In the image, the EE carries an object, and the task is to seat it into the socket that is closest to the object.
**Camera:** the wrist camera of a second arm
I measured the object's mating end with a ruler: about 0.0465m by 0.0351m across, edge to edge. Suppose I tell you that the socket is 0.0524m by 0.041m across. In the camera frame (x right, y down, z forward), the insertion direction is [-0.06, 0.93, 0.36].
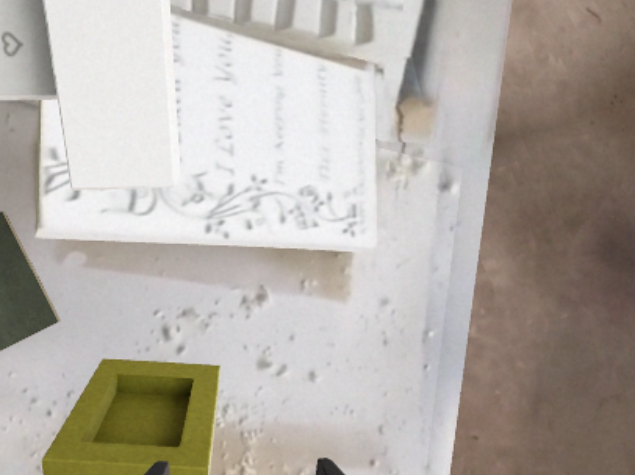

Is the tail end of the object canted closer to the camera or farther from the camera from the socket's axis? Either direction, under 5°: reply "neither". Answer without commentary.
neither

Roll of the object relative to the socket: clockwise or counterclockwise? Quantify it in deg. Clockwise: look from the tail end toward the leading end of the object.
6° counterclockwise

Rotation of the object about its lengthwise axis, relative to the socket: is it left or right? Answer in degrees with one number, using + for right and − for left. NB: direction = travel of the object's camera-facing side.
6

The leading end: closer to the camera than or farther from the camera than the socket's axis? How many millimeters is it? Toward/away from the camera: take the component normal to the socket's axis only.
2.7 mm farther

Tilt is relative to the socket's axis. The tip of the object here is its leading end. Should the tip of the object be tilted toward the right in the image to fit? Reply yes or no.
no

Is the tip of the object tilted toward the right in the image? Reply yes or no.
yes

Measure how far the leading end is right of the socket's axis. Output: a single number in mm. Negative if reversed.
-2.0

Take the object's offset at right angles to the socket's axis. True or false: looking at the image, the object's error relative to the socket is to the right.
False
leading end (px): (132, 180)
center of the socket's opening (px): (143, 406)
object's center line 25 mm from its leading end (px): (125, 110)
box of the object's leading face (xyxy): [70, 172, 180, 190]
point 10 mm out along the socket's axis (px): (143, 388)
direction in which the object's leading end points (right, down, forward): [0.02, 0.93, 0.36]
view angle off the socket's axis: 55°
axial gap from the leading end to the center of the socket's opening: 102.6 mm
